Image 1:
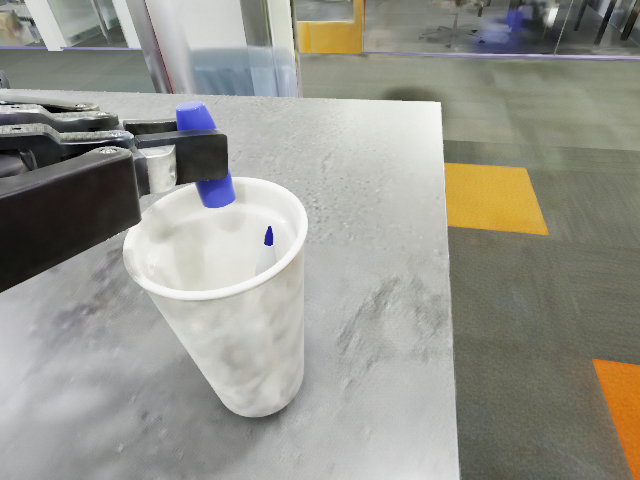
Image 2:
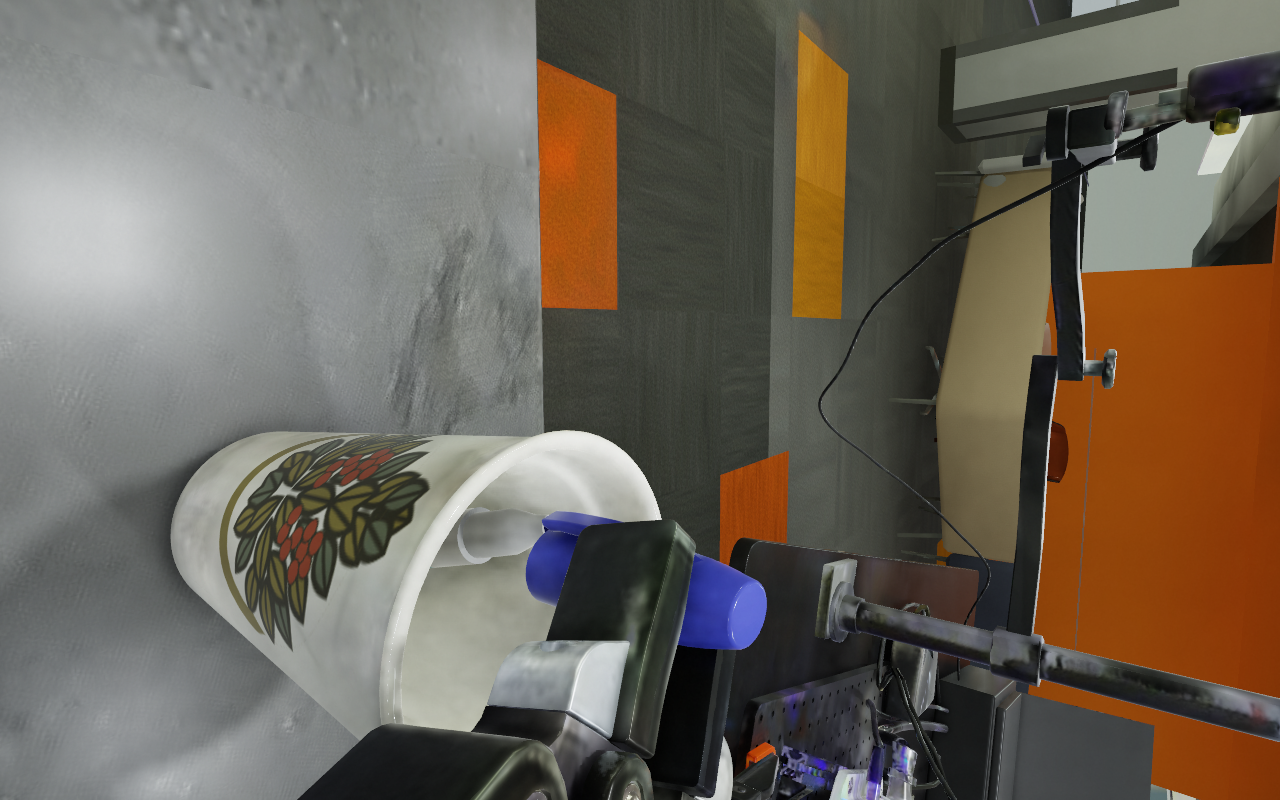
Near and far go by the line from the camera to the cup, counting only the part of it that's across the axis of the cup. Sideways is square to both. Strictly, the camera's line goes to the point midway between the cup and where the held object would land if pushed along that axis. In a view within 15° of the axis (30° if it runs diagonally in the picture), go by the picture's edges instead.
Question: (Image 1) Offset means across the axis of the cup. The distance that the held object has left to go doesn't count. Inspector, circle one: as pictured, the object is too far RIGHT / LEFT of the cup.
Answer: Right

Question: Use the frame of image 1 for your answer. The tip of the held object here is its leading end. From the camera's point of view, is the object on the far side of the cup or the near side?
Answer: The far side

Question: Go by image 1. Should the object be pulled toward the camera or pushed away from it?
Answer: pulled

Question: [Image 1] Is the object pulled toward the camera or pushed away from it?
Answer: pushed

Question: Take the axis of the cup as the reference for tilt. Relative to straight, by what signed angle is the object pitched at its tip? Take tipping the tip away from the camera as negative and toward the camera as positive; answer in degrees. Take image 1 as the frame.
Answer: +4°

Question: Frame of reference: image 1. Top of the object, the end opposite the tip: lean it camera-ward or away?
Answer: Camera-ward

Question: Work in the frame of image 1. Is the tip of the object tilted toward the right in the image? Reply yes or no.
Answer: yes

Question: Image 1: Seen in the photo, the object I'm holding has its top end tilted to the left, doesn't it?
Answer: Yes
